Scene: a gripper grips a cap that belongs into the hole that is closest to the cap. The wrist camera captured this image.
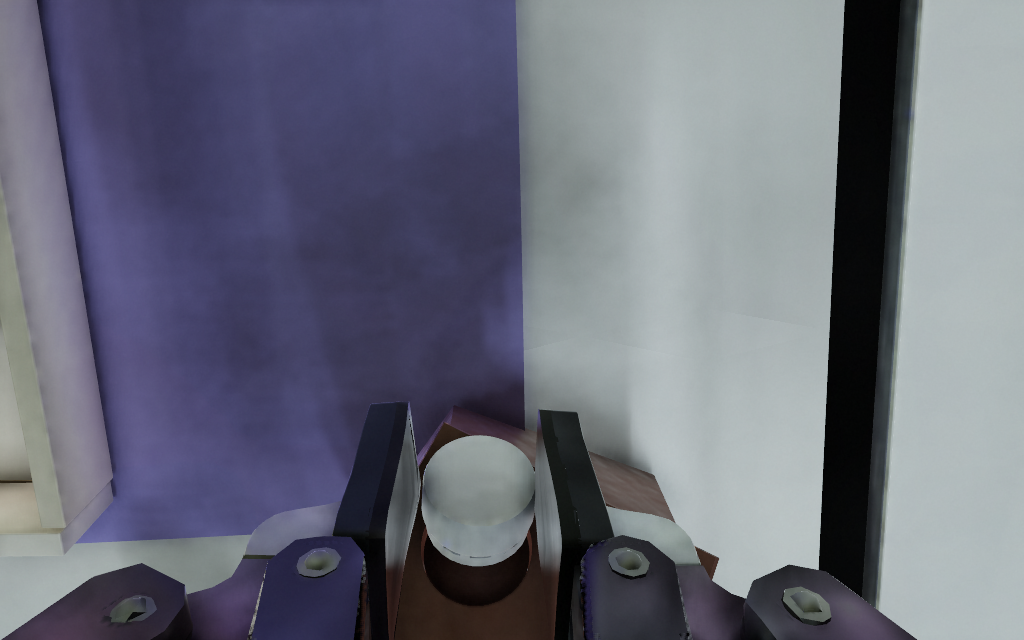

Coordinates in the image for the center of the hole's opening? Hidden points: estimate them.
(476, 546)

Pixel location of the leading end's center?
(477, 519)

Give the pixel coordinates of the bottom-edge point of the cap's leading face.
(477, 567)

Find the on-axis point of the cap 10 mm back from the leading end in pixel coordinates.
(479, 488)

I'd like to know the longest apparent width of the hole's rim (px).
115

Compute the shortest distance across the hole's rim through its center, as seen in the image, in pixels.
110

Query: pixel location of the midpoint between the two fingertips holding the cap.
(480, 454)

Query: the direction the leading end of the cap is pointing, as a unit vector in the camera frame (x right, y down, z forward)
[-0.07, 0.77, 0.64]

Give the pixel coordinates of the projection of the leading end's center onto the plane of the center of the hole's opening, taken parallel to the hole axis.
(477, 528)

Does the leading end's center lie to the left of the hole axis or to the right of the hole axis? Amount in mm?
0.1 mm right

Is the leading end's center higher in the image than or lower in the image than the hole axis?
higher

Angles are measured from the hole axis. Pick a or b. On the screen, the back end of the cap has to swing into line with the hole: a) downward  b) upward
a

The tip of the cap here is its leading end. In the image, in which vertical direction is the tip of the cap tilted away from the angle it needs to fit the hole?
Down
